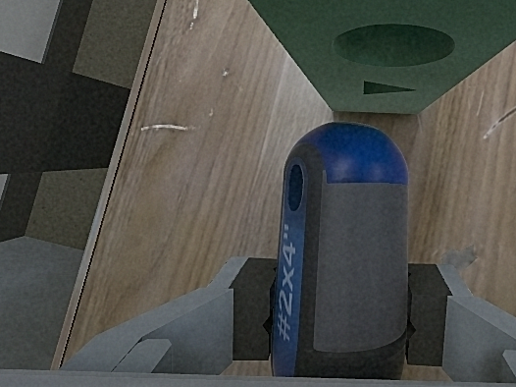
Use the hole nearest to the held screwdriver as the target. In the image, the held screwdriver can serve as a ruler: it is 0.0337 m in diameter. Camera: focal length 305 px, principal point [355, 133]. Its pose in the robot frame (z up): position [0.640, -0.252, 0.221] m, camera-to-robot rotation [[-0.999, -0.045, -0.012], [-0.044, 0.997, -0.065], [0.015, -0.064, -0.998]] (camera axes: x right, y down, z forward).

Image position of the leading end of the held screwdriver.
[348, 124]

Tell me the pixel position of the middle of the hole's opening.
[392, 49]

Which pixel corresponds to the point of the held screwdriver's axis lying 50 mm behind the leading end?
[340, 317]

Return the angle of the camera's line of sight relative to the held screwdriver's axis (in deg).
78°

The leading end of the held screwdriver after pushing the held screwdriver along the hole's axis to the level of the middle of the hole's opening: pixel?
[352, 47]

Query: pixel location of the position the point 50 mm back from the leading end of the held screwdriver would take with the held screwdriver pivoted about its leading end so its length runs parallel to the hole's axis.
[340, 307]

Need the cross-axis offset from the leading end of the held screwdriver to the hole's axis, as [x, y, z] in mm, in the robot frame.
[-11.4, 0.0, 0.2]

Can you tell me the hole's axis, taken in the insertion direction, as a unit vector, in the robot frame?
[0.00, -1.00, 0.00]

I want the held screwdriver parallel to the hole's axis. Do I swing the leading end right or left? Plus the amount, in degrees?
Right, 1°

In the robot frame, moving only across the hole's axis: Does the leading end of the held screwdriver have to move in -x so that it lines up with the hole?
Yes

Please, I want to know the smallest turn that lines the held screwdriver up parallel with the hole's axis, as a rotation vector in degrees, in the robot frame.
[-7, 0, 0]

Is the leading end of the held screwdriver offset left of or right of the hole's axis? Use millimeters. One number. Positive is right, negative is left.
-11.4

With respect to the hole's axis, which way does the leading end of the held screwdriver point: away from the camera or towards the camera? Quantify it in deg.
Away, 7°

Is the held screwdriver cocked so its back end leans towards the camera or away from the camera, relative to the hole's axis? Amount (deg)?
Towards, 7°

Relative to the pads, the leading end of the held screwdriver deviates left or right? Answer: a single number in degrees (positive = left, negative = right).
0
